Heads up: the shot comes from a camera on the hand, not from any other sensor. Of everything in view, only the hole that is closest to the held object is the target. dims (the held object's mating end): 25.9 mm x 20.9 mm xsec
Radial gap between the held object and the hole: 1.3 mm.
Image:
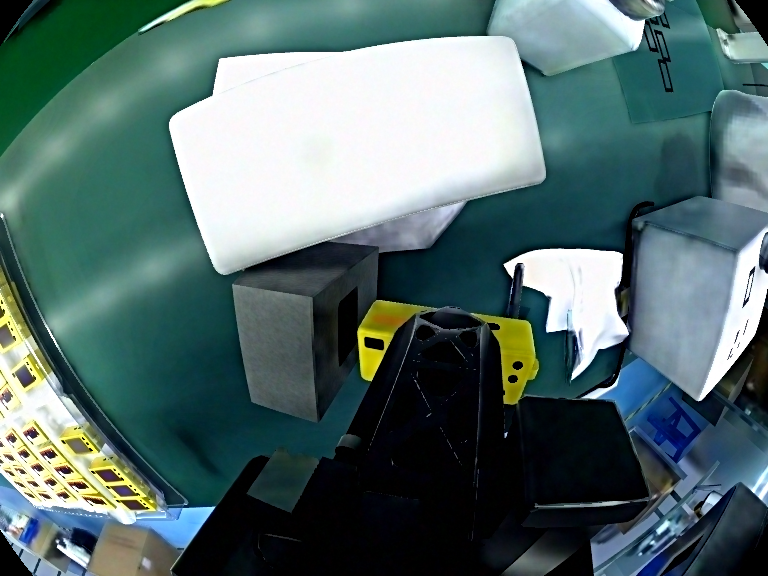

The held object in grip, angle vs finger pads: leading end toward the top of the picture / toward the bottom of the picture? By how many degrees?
0°
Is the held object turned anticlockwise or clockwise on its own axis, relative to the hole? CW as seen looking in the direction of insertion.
Anticlockwise
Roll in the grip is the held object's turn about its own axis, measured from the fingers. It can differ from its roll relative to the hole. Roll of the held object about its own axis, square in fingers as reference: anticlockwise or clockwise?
Anticlockwise
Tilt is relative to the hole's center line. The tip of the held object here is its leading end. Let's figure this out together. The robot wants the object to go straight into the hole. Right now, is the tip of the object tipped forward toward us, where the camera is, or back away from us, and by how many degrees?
Back away from us, 2 degrees.
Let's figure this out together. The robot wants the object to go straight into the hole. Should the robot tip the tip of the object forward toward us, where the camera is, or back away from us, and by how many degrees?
Forward toward us, 2 degrees.
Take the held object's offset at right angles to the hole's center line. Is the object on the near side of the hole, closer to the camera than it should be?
Yes
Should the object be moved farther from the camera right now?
Yes
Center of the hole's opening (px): (348, 325)
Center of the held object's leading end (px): (366, 339)
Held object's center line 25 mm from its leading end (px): (431, 350)
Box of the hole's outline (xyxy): [338, 284, 358, 368]
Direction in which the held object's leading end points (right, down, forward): [-0.96, -0.13, 0.25]
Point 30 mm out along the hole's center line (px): (420, 337)
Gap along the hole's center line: 10.3 mm
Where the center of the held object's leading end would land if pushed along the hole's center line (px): (341, 334)
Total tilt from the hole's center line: 2°
